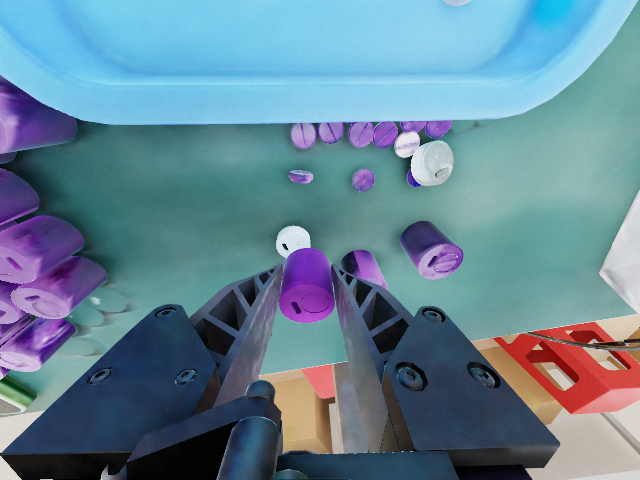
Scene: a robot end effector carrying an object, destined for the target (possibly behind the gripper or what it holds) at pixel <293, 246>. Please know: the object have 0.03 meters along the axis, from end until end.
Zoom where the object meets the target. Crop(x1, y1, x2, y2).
crop(270, 220, 400, 350)
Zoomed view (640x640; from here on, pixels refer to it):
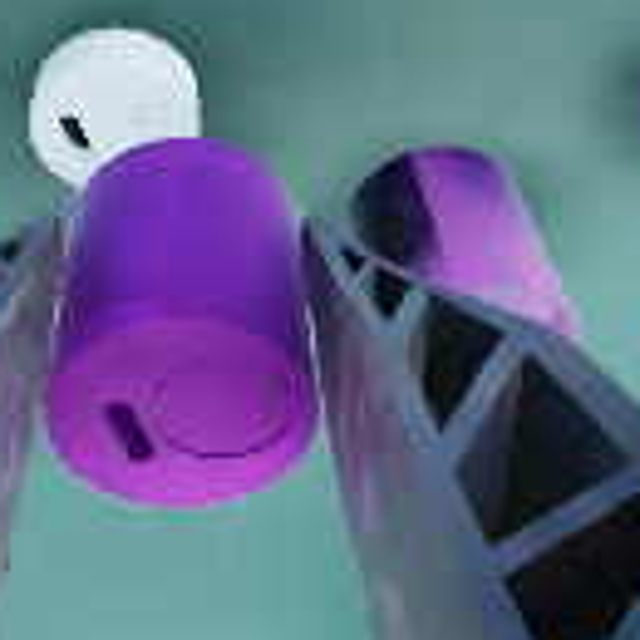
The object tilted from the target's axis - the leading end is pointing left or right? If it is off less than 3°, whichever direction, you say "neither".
neither
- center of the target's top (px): [115, 129]
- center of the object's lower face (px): [183, 227]
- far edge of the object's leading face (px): [179, 309]
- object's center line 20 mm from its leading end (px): [183, 346]
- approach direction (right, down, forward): [-0.06, -0.54, 0.84]
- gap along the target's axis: 0.0181 m
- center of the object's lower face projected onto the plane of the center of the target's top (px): [181, 143]
